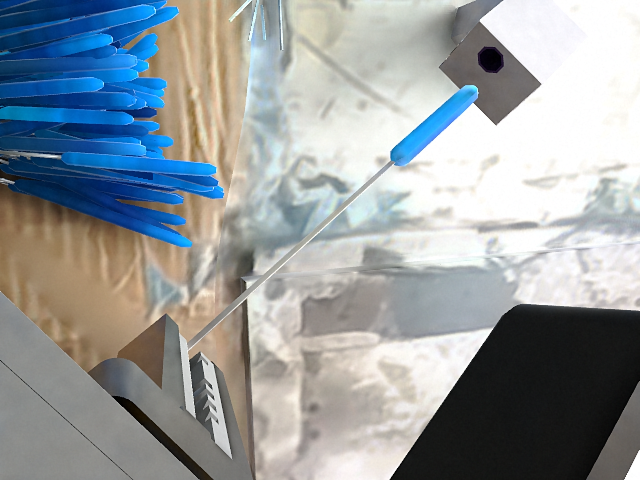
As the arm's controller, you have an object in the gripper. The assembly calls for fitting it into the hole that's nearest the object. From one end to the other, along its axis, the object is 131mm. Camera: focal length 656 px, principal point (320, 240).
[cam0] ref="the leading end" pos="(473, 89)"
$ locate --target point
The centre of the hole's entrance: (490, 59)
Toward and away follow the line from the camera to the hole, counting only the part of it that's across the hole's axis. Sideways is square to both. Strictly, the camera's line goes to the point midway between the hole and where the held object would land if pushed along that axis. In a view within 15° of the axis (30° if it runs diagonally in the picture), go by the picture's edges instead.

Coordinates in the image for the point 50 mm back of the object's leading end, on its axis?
(382, 171)

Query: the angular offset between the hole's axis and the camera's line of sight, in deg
36°

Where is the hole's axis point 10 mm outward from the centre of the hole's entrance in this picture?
(476, 72)

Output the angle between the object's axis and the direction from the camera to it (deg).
38°

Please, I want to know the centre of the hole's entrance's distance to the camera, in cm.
24.3 cm

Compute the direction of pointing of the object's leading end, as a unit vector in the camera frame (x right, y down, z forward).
[0.61, -0.56, 0.56]

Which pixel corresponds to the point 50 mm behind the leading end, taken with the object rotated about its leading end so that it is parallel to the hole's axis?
(383, 174)

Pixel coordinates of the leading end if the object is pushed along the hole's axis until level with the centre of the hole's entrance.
(518, 48)

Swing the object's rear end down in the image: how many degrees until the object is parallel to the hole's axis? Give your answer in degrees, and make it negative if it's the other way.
1

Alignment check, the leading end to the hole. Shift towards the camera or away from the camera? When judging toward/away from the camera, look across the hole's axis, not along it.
away

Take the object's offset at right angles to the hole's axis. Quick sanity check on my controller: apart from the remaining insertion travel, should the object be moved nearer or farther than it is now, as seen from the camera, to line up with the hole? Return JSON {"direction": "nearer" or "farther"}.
{"direction": "farther"}
